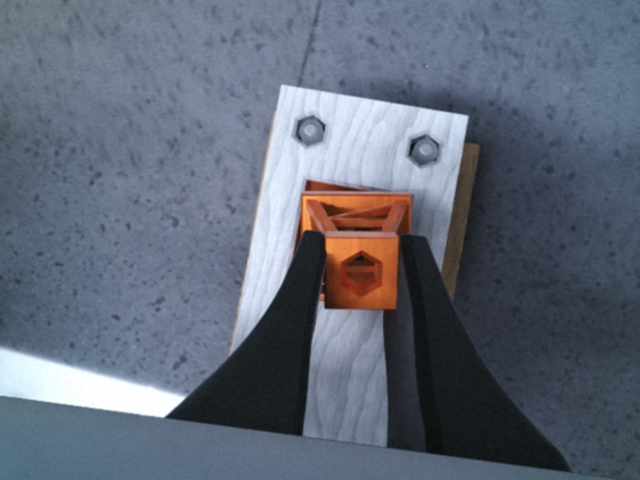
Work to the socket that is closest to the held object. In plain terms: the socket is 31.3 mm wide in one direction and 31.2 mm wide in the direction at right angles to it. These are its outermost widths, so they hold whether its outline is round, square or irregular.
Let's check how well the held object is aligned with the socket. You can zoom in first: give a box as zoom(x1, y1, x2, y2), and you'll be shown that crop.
zoom(240, 130, 490, 380)
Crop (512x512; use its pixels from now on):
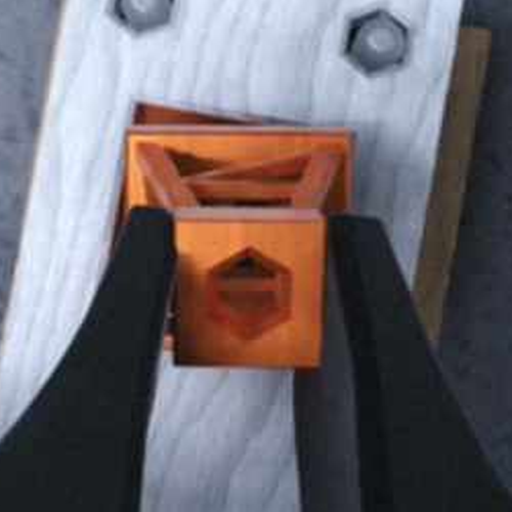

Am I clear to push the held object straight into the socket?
No. Tilt the held object's back end 3 deg left and 12 deg up in the image, pivoting on its bottom. Twist it 10 deg clockwise, as seen from its back end. Shift the held object 2 mm left and 1 mm up in the image. Then slide it straight in.

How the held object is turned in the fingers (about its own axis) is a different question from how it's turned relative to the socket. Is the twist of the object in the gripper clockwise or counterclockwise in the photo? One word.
counterclockwise

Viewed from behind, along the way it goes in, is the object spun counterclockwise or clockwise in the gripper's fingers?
counterclockwise

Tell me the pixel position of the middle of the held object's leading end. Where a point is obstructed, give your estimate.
(234, 232)

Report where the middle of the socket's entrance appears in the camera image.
(222, 224)

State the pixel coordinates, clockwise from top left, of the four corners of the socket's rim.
(133, 96), (353, 134), (313, 355), (92, 314)

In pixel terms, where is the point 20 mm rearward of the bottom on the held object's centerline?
(240, 259)

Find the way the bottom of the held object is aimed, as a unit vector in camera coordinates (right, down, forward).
[0.01, -0.16, 0.99]

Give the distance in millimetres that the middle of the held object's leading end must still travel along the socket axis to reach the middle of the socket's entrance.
Unclear from nearly end-on: roughly 0 to 19 mm. A look from the side would settle it.

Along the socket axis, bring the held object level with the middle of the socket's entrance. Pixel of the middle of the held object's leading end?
(234, 234)
